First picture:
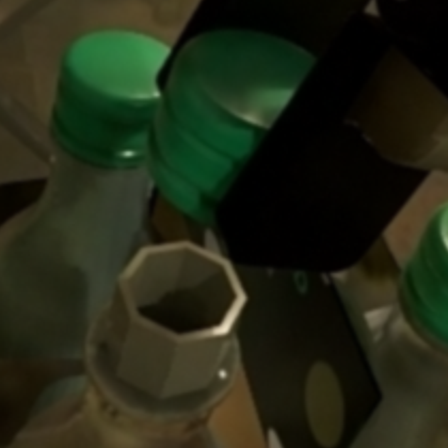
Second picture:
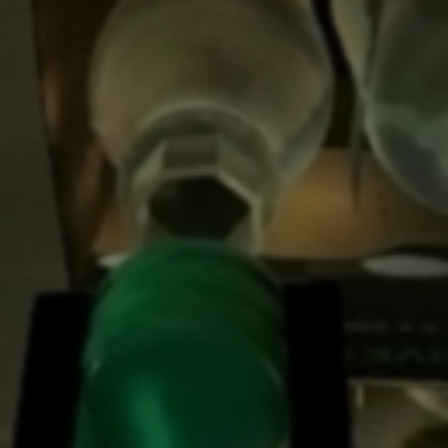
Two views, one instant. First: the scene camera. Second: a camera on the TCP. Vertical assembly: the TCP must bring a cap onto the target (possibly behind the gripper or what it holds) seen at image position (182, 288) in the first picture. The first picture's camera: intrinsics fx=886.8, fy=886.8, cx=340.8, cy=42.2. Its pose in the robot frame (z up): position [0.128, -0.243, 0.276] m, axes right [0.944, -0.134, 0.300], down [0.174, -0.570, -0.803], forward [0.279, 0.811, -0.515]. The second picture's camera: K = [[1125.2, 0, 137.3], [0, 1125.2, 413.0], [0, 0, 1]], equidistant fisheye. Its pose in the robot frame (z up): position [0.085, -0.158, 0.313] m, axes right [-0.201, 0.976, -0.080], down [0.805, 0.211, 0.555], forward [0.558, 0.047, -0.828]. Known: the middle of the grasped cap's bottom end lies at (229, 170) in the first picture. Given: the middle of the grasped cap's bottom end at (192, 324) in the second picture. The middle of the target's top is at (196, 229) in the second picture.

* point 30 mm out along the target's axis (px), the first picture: (227, 147)
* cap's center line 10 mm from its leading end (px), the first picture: (251, 117)
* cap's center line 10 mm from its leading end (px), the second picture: (190, 371)
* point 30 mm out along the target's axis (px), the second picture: (187, 332)
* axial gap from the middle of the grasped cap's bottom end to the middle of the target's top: 25 mm
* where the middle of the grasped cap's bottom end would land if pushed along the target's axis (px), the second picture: (199, 239)
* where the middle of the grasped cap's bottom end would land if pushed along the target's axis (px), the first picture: (192, 285)

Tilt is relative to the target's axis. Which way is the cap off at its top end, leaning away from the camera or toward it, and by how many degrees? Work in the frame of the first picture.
Away from the camera, 2°

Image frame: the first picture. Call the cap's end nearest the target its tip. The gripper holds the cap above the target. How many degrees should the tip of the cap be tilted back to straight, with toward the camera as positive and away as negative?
-2°

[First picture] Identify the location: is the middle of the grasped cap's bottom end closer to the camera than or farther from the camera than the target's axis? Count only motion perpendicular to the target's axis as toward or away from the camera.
farther

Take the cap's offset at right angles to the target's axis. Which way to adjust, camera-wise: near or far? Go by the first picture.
Near.

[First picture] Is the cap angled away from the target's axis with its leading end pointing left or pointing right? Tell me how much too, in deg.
3 degrees left

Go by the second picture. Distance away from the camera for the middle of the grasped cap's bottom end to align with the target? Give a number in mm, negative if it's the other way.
-2

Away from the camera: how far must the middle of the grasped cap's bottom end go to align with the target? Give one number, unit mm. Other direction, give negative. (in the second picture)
-2
